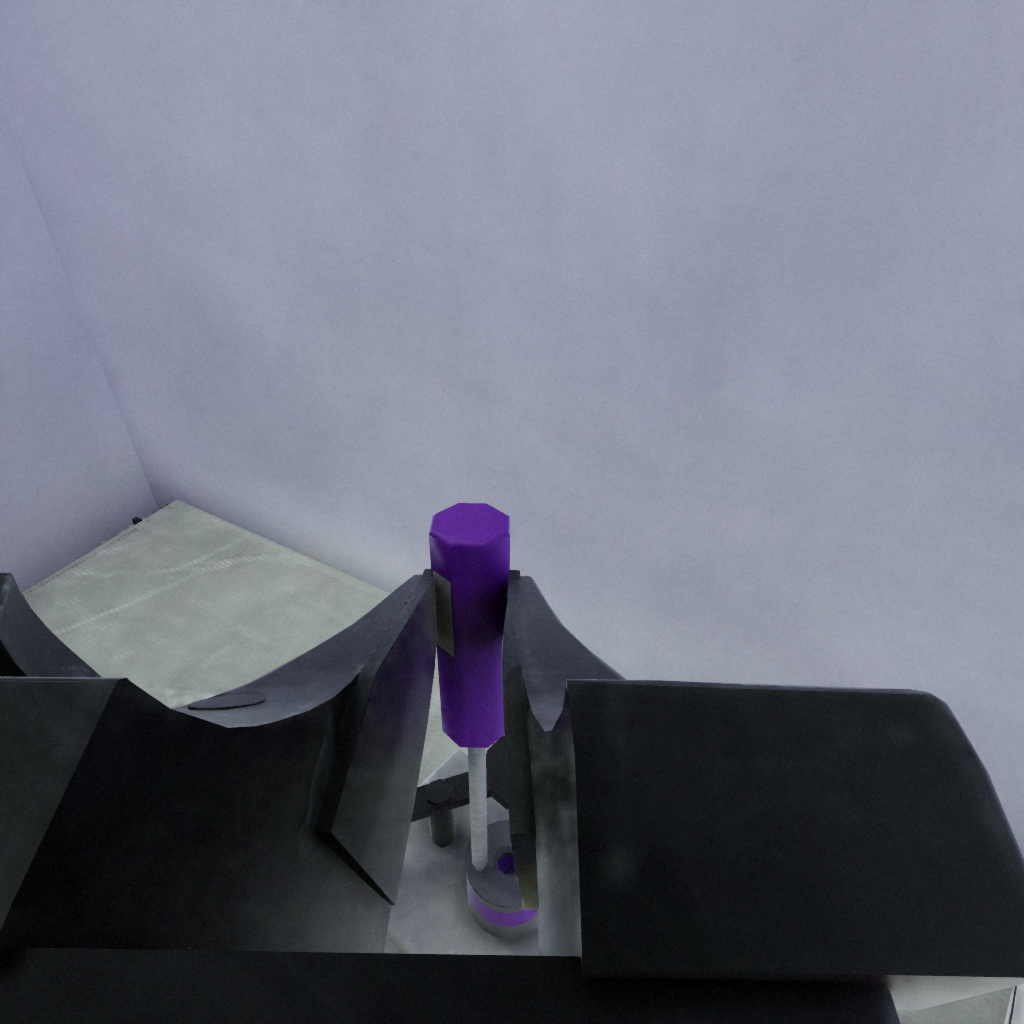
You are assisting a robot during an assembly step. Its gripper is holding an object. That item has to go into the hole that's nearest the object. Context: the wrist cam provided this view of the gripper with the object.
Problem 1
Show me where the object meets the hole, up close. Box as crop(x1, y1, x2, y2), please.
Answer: crop(400, 790, 560, 950)
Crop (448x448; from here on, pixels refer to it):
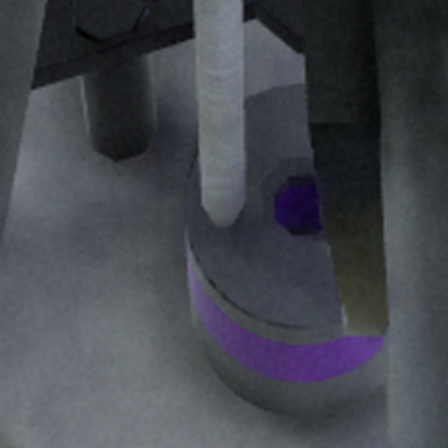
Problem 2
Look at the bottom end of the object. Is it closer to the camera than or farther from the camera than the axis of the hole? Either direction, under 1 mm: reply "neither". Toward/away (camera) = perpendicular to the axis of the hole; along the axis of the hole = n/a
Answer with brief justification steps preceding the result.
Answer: Leading end at (224, 216), hole at (303, 198)
Gap along the axis ≈ 0.9 mm
Pushed straight in, it lands at (224, 220)
Its miss has a component of 18.1 px closer to the camera
Scale that way ≈ 8.86 px/mm
Offset = 18.1 / 8.86 = 2.0 mm
Answer: Closer
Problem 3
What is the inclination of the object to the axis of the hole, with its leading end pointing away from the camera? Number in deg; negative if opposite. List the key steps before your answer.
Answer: Leading end at (224, 216)
30 mm back along its center line: (219, 62)
If it were straight, that would be at (217, 81)
The difference has a component of 18.5 px farther from the camera
At about 9.13 px/mm, that's 18.5 / 9.13 = 2.0 mm
Its back end leans asin(2.0 / 30) = 4° that way, so its leading end points closer to the camera
Answer: -4
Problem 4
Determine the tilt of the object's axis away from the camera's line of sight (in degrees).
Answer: 29°
